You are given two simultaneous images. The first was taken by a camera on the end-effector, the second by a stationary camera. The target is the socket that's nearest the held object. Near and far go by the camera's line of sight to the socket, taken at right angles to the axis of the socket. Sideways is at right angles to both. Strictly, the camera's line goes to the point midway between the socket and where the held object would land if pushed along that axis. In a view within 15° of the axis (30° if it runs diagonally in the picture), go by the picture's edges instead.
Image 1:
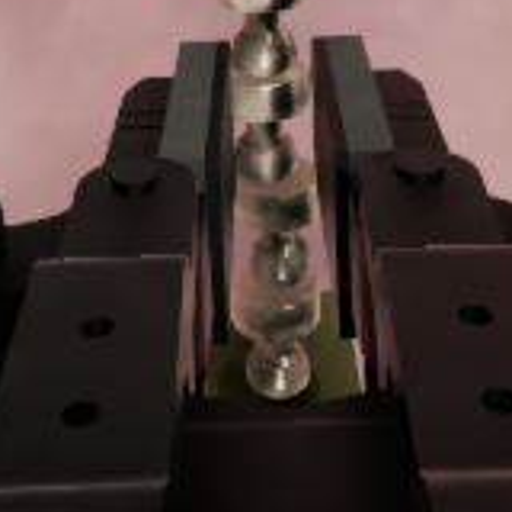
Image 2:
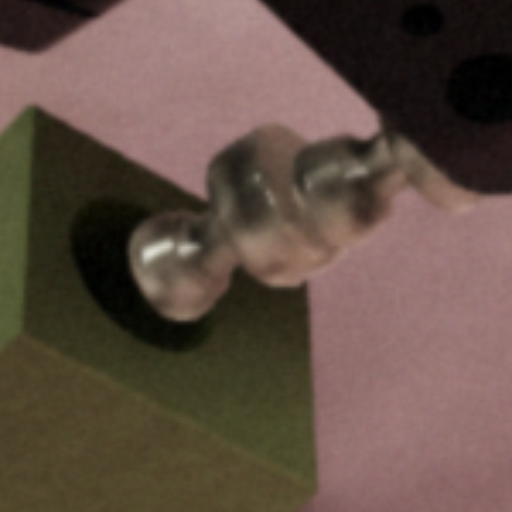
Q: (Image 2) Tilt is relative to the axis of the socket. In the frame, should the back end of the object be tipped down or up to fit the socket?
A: up

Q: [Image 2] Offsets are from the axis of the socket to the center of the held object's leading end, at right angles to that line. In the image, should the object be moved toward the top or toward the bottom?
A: Top

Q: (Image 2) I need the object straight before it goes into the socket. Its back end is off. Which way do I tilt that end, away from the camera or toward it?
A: Toward the camera.

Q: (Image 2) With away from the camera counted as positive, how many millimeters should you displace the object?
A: 1.5 mm
